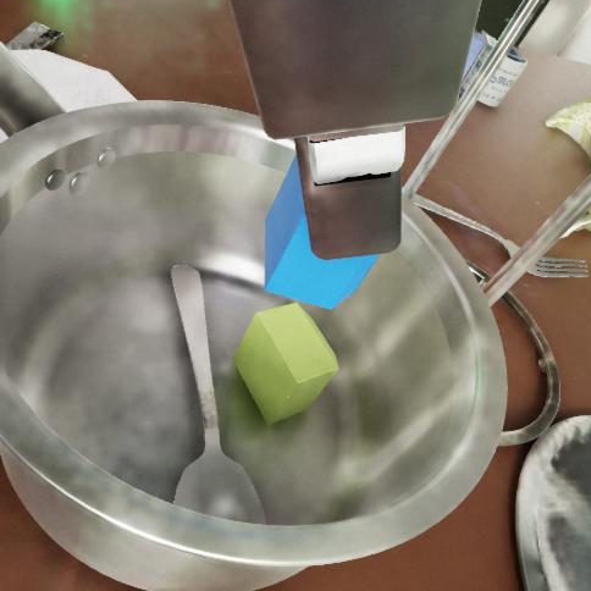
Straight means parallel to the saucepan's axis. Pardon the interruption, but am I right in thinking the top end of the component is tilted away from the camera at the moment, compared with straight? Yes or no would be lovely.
Yes
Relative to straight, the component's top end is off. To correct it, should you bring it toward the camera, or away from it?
toward
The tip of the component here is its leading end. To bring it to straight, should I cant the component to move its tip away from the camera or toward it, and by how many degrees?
Tip away from the camera, 6.2°
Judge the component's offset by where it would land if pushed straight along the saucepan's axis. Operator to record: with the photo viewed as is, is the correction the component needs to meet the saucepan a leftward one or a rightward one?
Leftward
